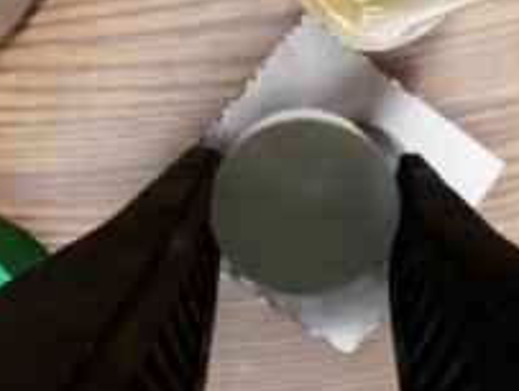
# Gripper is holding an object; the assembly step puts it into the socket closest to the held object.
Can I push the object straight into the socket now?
No. Shift the object 6.8 mm right and 3.1 mm down in the image. Then guide it straight in.

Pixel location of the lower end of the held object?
(303, 188)

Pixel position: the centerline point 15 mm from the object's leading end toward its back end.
(304, 204)

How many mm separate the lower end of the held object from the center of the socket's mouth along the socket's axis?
Can't tell exactly when looking along the axis: probably 0 to 4 mm. A side view would settle it.

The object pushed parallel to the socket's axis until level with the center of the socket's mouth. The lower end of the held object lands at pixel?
(303, 186)
